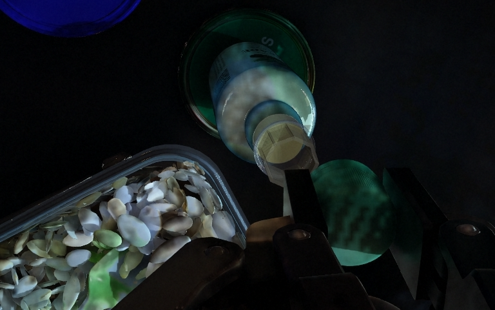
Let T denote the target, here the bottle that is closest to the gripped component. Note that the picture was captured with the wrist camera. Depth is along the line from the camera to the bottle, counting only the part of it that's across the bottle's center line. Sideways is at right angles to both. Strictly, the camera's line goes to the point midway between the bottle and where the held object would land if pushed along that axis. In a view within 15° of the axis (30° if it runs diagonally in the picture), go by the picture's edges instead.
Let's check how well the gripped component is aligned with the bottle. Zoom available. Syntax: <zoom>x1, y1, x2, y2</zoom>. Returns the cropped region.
<zoom>230, 100, 400, 270</zoom>
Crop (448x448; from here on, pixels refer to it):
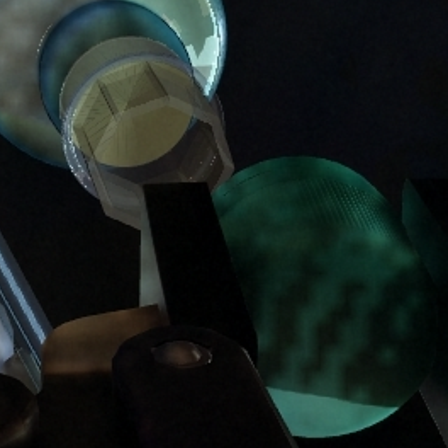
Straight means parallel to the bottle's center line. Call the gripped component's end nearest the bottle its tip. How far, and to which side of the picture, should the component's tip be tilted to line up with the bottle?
5° to the left
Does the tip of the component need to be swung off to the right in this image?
No.
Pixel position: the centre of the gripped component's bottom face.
x=290, y=253
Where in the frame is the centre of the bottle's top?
x=161, y=166
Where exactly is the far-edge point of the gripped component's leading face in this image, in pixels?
x=338, y=334
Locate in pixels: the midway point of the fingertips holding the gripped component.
x=297, y=259
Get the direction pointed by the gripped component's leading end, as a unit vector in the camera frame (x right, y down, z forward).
[-0.03, -0.36, 0.93]
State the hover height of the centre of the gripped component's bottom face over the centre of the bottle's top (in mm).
34.9 mm
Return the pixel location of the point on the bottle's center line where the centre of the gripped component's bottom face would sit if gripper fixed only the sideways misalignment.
x=214, y=266
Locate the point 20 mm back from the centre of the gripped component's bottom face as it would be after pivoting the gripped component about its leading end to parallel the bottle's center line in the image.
x=340, y=328
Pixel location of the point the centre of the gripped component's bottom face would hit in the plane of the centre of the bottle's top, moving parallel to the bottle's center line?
x=225, y=156
